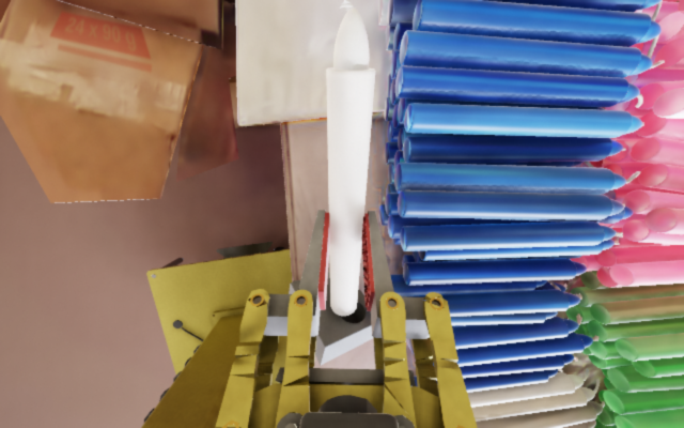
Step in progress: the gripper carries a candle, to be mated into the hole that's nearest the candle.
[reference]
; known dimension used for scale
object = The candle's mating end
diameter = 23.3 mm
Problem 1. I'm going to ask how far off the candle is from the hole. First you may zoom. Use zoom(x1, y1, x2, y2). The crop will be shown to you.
zoom(290, 220, 410, 340)
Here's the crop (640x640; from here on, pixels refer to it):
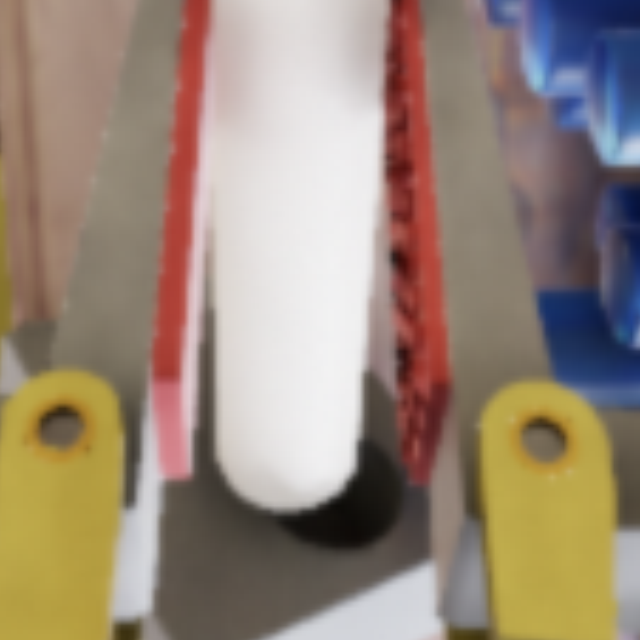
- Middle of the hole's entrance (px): [328, 481]
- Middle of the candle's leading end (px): [286, 450]
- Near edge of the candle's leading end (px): [268, 511]
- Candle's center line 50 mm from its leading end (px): [293, 236]
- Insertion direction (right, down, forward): [-0.20, 0.86, 0.47]
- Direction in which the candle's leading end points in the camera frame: [-0.02, 0.83, 0.56]
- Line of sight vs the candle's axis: 36 degrees
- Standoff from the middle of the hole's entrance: 5.5 mm
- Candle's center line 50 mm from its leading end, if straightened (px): [353, 220]
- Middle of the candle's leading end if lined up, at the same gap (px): [335, 459]
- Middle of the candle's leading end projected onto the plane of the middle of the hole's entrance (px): [280, 472]

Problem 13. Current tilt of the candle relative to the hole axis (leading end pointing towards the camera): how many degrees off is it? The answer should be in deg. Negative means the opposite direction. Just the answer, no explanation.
-8

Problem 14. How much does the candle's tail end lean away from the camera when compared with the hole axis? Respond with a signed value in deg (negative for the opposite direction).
-8

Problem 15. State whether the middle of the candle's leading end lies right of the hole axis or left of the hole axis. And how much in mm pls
Left, 8.2 mm

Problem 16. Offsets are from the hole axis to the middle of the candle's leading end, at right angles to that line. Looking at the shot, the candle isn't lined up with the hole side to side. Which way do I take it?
Right

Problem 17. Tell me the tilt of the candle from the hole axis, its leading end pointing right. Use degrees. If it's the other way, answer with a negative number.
+9
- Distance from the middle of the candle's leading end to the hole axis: 8.4 mm
